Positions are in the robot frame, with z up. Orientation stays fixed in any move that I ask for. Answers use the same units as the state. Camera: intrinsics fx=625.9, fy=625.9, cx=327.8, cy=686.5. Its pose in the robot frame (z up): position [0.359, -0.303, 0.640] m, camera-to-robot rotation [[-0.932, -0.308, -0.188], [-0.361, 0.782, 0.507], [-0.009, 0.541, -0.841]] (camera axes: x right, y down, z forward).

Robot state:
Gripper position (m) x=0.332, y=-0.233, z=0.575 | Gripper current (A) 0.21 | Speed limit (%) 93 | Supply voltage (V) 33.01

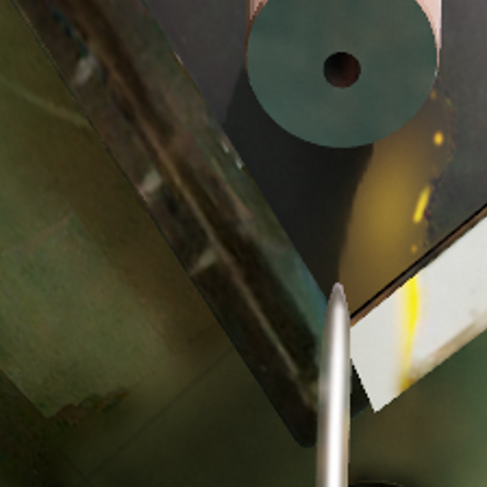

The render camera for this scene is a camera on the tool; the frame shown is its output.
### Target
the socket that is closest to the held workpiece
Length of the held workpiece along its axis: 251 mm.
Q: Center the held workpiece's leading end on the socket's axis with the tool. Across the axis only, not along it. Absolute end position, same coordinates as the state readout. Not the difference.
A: x=0.332, y=-0.233, z=0.575

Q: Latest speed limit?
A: 93%
